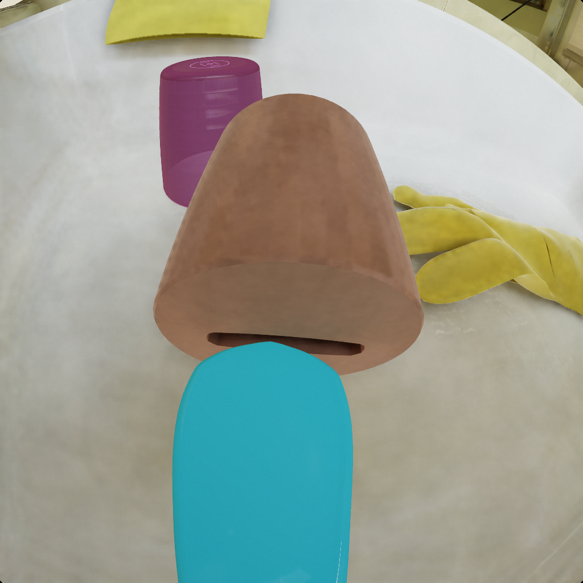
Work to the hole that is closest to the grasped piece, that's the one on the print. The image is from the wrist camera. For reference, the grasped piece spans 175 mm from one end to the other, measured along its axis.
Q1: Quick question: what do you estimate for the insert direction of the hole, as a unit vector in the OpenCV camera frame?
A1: [0.03, -0.84, 0.54]
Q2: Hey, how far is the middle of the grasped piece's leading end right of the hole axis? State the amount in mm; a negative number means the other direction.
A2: -3.1
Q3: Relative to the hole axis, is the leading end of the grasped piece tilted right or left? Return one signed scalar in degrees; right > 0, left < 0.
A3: -2
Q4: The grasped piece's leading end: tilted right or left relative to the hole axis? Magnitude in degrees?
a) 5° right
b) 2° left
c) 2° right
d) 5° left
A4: b
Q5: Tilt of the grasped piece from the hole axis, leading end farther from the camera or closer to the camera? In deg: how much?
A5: Farther, 8°
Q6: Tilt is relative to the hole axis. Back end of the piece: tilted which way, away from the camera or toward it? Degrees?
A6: Toward the camera, 8°
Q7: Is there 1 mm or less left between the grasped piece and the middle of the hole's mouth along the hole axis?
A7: Yes
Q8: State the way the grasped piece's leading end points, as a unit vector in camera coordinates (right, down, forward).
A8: [-0.01, -0.76, 0.65]
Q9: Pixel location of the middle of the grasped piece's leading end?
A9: [268, 347]
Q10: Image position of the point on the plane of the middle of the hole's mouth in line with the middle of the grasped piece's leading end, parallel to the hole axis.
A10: [269, 342]
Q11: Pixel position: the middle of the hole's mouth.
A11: [287, 344]
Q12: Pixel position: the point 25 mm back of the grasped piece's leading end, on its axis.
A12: [265, 505]
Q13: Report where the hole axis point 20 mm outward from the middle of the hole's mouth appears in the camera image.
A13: [282, 466]
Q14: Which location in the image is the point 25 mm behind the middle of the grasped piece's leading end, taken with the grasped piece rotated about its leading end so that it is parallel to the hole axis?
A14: [259, 502]
